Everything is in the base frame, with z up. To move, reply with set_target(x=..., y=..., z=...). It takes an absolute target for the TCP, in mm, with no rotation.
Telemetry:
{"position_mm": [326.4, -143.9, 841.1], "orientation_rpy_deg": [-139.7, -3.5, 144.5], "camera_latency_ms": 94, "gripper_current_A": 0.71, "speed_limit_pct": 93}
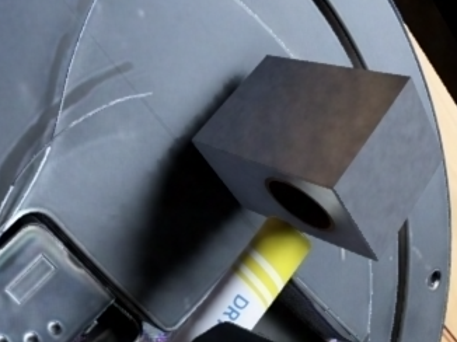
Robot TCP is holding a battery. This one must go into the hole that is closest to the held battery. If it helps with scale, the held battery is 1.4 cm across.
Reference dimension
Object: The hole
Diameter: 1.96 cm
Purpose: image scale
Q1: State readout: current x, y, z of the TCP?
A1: [326.4, -143.9, 841.1]
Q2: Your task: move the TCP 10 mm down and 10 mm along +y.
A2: set_target(x=326.4, y=-133.9, z=831.1)
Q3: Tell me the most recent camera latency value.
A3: 94 ms
